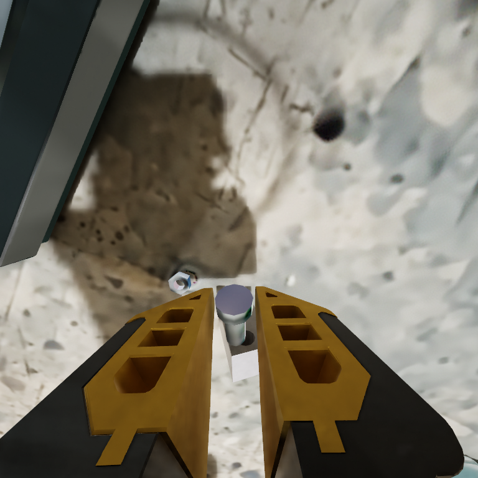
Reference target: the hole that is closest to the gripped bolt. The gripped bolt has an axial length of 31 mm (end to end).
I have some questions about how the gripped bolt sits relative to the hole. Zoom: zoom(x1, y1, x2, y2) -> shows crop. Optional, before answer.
zoom(110, 270, 280, 440)
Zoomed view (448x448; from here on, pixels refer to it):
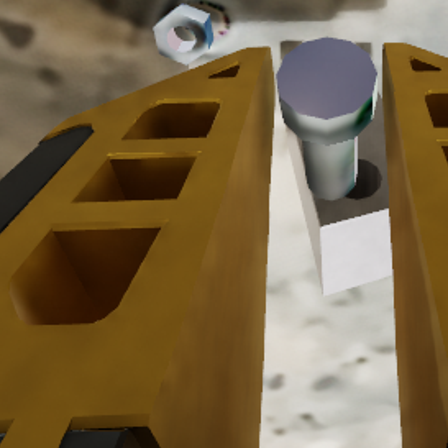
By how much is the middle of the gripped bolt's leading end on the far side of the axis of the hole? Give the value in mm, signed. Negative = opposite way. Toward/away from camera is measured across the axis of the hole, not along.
-13.0
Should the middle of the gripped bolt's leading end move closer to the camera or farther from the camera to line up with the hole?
Farther
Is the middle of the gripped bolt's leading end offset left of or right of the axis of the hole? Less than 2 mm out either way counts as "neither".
Left
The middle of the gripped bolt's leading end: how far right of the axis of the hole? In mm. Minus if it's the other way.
-5.7
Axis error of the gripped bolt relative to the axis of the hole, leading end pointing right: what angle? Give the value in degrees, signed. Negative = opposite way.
-0.3
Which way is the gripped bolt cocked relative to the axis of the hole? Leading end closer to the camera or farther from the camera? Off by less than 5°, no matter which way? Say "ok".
Farther
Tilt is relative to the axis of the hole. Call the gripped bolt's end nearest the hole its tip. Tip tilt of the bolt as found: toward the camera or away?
As found, the tip is tilted 16.3° away from the camera.
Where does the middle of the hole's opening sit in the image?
(356, 177)
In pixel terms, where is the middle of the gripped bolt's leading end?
(331, 173)
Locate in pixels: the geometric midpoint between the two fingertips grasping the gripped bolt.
(327, 59)
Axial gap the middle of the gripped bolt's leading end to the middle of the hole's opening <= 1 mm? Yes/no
No
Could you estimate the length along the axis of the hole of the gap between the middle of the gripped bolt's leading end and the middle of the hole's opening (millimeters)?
14.0
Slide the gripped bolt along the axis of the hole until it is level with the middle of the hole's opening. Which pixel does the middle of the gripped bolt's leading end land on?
(333, 226)
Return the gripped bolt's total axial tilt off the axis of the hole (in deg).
16.3
